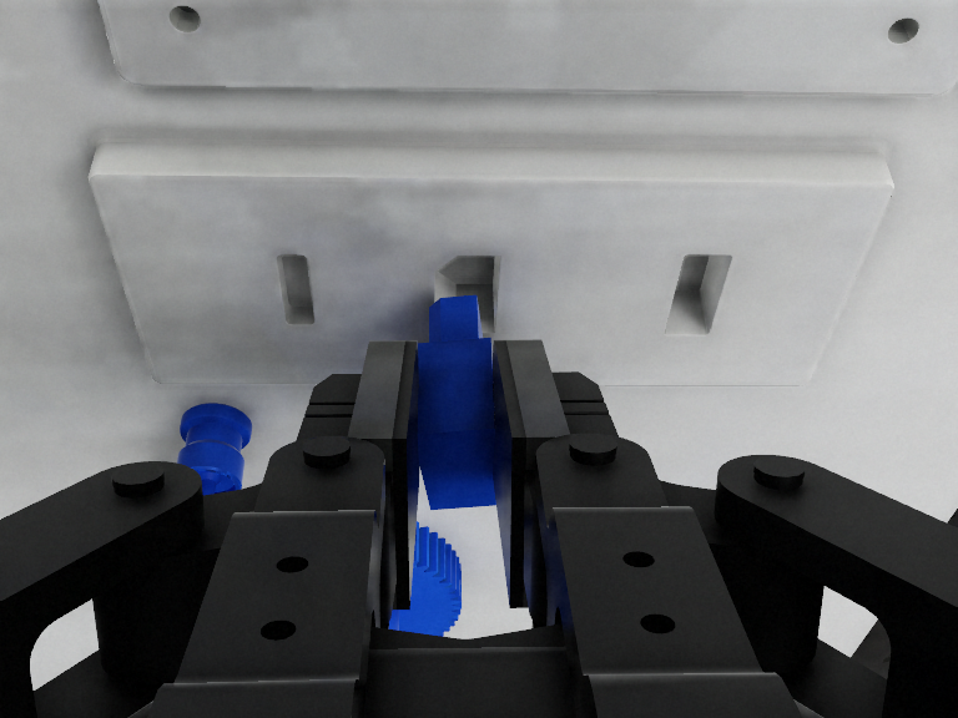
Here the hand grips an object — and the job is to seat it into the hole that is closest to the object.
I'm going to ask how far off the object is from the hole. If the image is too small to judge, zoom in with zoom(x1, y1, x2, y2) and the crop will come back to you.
zoom(310, 200, 650, 540)
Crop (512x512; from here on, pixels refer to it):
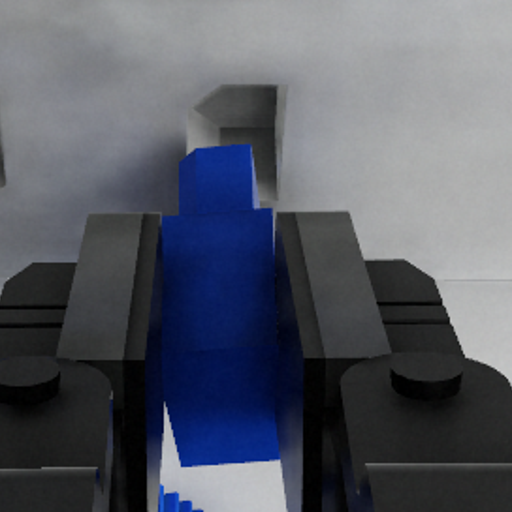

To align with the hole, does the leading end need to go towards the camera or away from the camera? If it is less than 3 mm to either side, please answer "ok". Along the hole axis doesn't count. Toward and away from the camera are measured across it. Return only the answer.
towards

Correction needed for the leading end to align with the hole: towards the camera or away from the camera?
towards

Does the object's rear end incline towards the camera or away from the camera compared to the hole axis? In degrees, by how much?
0 degrees

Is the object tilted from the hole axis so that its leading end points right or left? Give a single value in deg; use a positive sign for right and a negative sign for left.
-1

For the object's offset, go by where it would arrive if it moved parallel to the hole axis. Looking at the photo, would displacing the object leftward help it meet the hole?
No

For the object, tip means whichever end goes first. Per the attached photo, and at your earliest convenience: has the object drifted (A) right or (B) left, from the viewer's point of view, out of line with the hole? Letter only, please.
B

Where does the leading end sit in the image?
[222, 197]

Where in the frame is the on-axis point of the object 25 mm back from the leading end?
[227, 394]

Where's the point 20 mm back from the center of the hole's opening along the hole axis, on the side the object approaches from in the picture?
[238, 297]

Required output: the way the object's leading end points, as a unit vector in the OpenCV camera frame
[-0.03, -0.79, 0.61]

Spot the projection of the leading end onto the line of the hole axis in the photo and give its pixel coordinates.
[236, 174]

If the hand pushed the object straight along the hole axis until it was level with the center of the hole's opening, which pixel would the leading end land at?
[221, 168]

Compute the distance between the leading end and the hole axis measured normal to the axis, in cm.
0.40 cm
